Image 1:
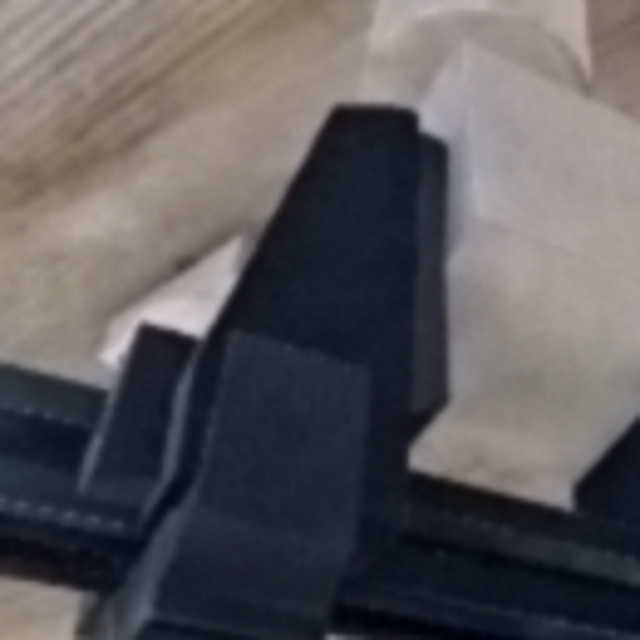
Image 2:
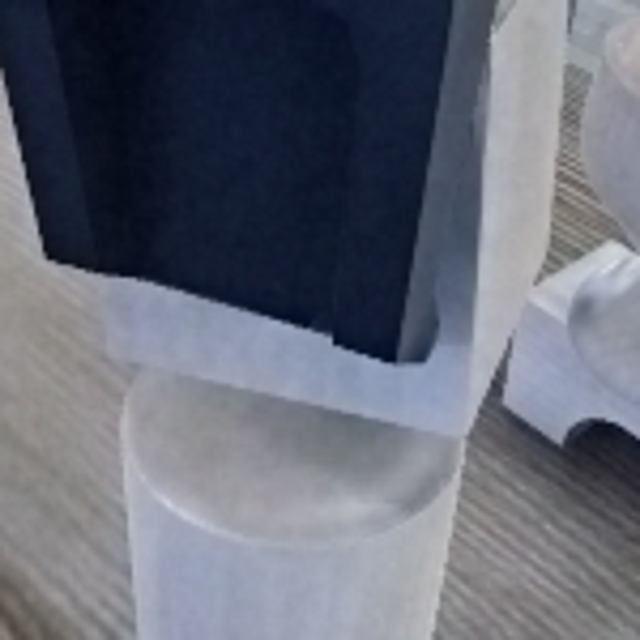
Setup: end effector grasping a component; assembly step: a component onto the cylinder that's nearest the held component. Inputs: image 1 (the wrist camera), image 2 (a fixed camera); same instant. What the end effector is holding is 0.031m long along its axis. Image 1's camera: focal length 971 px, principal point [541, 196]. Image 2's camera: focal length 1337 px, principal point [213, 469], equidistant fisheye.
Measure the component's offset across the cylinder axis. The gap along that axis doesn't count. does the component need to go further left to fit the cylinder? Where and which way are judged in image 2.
yes
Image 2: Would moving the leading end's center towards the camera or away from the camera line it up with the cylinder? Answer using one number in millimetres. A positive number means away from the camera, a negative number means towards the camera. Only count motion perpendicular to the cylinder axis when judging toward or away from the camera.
-5.0
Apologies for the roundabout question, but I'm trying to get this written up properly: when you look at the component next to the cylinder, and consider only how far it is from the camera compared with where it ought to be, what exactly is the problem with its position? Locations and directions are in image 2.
It's too far from the camera
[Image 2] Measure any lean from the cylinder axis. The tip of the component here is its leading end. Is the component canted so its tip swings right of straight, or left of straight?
Right
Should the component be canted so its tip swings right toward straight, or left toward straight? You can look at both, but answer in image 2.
Left
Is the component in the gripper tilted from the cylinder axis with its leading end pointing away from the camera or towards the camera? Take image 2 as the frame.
Towards
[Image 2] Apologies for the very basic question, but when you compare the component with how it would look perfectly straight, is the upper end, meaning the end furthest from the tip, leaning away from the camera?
Yes
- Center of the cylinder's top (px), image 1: [475, 109]
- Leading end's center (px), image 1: [507, 179]
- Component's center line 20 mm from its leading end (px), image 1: [521, 291]
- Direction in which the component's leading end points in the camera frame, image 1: [-0.11, -0.62, 0.78]
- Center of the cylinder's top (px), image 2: [293, 413]
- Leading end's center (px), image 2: [342, 301]
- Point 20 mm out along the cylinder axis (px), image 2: [301, 220]
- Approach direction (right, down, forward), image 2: [0.01, 0.70, 0.72]
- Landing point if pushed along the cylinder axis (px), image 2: [337, 376]
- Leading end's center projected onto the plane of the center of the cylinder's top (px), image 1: [508, 138]
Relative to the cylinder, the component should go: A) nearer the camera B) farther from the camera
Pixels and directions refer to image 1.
A
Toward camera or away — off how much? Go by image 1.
4.2 mm away from the camera.
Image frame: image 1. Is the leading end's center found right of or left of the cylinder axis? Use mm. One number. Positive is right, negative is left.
4.4
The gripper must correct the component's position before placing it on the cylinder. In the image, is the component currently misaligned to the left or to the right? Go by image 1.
To the right
